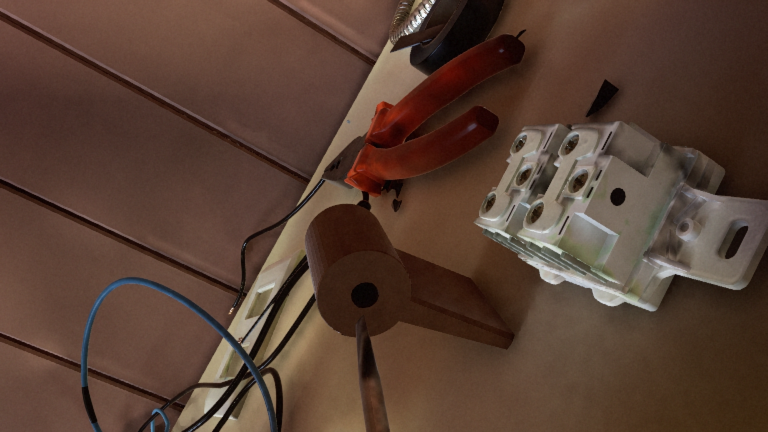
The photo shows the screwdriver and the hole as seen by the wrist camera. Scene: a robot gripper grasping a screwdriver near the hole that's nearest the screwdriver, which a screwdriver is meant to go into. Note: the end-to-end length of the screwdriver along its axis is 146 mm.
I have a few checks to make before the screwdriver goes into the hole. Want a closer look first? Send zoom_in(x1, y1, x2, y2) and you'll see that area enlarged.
zoom_in(220, 180, 460, 420)
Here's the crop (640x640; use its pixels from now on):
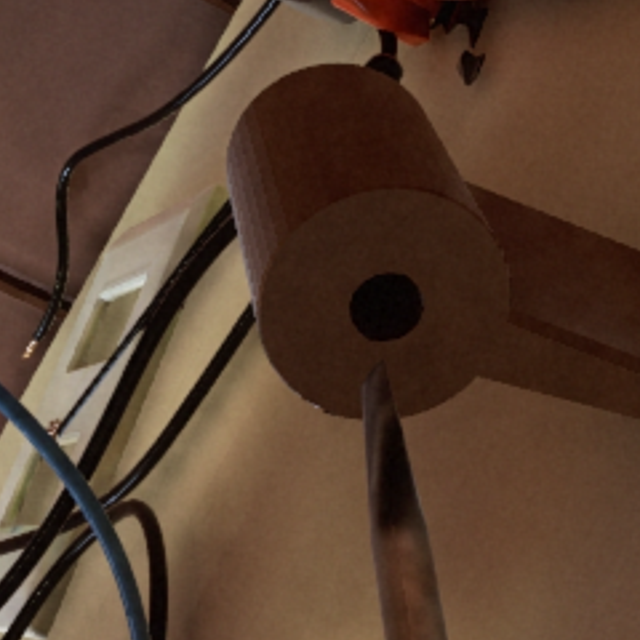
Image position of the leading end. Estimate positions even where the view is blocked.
(372, 374)
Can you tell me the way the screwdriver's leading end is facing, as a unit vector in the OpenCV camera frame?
[-0.15, -0.57, 0.81]
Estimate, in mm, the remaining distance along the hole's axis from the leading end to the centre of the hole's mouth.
24.1 mm
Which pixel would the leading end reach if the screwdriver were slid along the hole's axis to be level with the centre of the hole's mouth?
(336, 266)
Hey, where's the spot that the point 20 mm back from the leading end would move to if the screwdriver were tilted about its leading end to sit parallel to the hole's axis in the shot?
(410, 489)
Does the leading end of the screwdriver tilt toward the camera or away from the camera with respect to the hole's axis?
toward
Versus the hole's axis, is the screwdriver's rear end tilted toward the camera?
no
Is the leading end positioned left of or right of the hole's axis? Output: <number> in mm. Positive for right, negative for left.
-3.5
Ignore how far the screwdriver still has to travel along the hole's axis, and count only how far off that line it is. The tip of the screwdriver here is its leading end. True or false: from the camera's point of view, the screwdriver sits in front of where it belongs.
True
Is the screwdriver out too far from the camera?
No
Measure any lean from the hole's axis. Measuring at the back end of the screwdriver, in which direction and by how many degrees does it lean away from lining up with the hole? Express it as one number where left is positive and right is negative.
+7°
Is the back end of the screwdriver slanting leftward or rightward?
It slants leftward.
